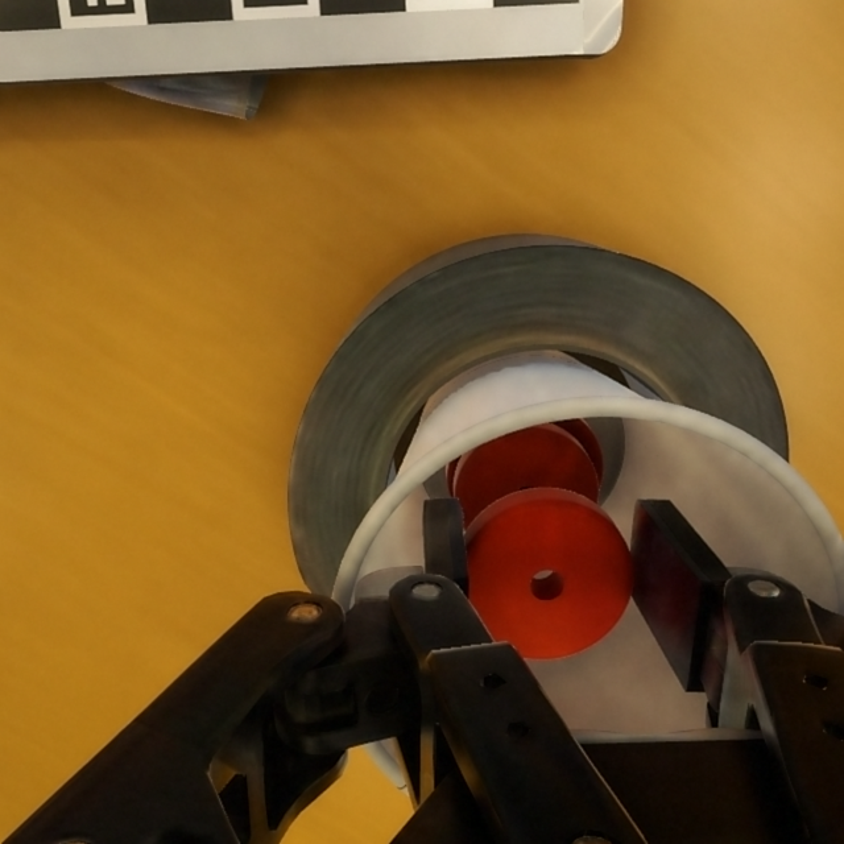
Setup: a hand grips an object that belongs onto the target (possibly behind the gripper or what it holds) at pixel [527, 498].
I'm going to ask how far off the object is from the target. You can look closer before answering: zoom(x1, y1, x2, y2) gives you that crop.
zoom(350, 370, 680, 700)
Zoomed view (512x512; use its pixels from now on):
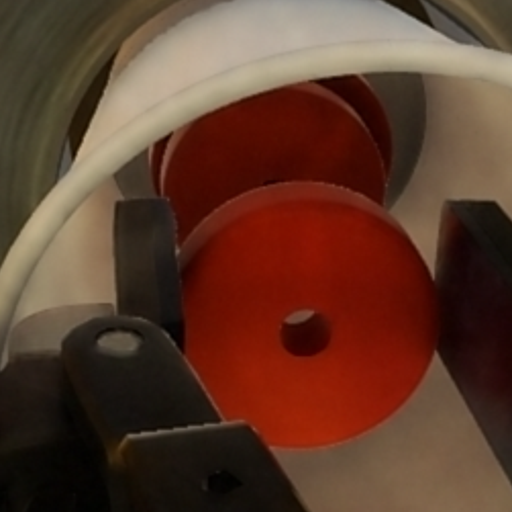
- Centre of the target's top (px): (275, 198)
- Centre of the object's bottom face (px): (293, 300)
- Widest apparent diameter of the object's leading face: 261 px
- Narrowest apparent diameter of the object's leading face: 234 px
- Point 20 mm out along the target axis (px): (293, 252)
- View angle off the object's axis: 28°
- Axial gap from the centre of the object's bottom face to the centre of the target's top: 30 mm
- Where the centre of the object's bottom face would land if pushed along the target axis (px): (267, 213)

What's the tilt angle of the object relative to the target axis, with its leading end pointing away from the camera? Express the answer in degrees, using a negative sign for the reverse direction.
1

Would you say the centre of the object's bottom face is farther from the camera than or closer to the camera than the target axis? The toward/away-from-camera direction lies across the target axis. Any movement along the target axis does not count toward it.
Farther

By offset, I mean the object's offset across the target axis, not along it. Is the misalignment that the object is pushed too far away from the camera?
Yes

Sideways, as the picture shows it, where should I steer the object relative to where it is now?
Further right

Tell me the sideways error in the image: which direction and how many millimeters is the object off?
Left, 2 mm
